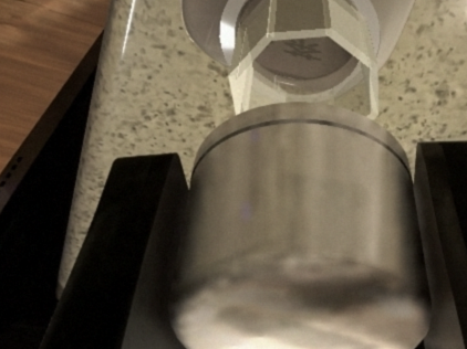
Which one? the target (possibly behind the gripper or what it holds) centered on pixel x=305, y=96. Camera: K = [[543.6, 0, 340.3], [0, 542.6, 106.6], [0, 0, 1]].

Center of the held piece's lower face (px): [303, 179]
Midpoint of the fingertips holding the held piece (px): [300, 197]
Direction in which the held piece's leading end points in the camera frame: [-0.04, -0.67, 0.74]
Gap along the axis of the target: 18 mm
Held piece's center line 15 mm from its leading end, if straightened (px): [303, 261]
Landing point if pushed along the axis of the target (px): [302, 108]
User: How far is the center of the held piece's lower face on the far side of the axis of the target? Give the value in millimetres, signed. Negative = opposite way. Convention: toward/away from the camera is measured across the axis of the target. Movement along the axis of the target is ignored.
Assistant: 2
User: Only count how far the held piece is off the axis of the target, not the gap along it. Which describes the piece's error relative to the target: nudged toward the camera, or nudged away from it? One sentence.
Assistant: It's nudged away from the camera.
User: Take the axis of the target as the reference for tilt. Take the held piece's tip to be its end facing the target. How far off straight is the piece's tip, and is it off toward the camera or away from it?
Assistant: 8.7°, toward the camera
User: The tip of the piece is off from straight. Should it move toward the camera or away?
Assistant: away
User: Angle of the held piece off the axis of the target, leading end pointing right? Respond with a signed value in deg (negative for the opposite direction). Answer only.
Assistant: 0.7
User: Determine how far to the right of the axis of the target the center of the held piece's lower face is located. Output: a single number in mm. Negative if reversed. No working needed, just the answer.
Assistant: 0
